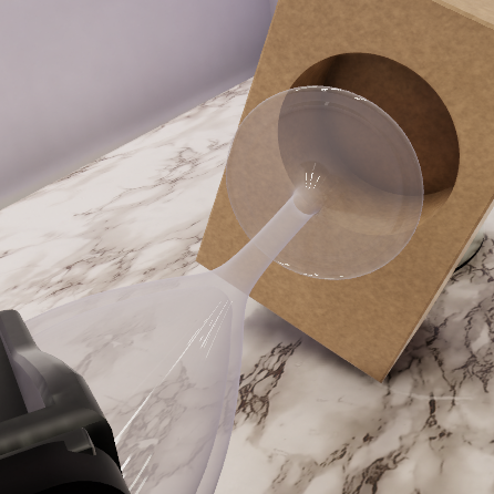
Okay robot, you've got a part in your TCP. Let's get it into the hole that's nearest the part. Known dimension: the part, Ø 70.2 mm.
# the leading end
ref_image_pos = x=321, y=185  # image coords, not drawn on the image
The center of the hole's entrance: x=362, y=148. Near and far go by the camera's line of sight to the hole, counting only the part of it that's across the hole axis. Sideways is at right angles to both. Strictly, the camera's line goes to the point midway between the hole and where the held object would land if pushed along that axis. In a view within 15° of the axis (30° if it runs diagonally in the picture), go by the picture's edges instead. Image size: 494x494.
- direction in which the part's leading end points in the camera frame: [0.42, -0.38, 0.82]
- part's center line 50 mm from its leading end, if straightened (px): x=247, y=249
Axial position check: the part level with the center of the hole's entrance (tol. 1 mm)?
no
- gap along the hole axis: 31.1 mm
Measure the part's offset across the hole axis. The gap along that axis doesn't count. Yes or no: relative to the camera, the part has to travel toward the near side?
Yes
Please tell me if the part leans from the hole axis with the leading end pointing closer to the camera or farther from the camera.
farther
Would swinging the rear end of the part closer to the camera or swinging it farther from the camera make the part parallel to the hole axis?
farther
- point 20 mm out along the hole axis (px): x=339, y=167
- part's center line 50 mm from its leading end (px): x=269, y=242
